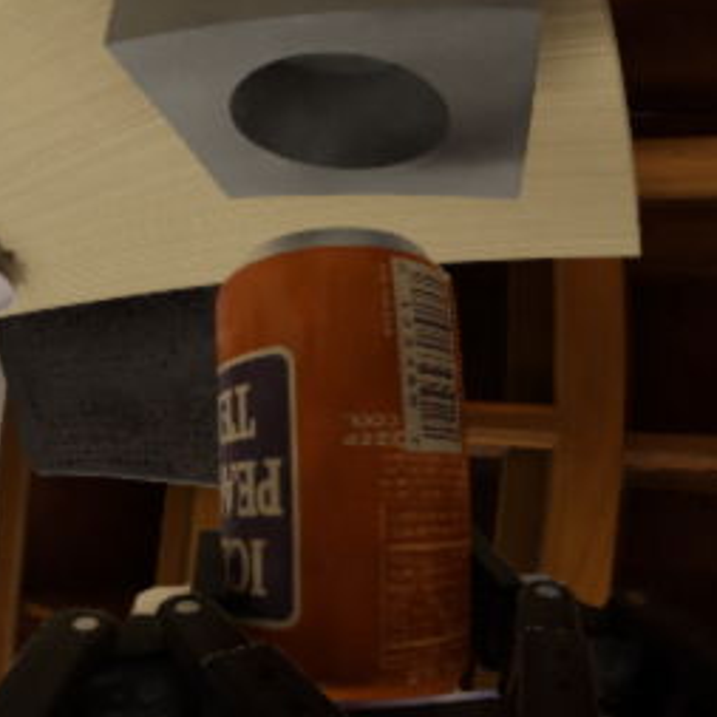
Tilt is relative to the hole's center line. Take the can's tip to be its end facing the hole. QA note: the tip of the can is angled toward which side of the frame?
Left
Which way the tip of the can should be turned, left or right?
It should be turned to the right.
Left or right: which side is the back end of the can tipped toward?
Right
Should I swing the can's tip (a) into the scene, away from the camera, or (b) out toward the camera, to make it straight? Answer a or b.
b
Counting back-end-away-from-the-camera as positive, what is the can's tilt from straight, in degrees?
-1.6 degrees
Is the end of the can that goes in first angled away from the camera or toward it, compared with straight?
away
